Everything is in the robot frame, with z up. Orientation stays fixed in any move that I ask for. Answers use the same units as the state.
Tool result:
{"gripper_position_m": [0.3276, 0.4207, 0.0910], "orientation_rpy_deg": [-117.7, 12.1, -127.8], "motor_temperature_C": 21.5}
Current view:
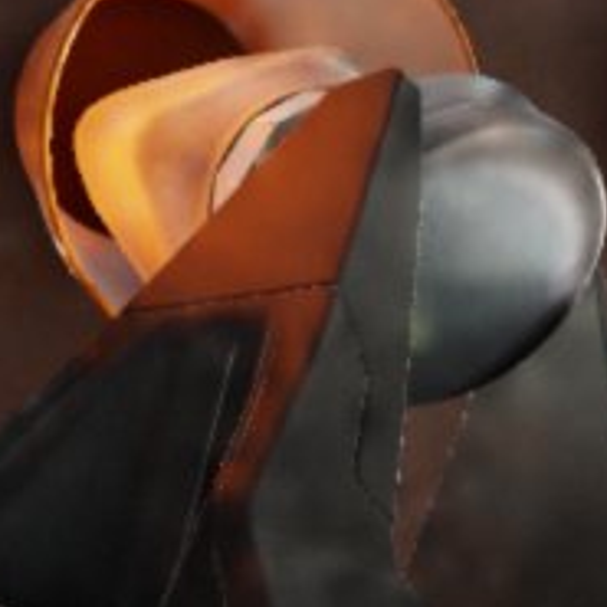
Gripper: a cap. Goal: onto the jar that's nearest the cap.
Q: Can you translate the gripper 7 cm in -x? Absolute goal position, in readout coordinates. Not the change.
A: [0.2576, 0.4207, 0.0910]
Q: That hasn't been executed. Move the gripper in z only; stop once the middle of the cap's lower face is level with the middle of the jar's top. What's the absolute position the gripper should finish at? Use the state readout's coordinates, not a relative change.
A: [0.3276, 0.4207, 0.0806]
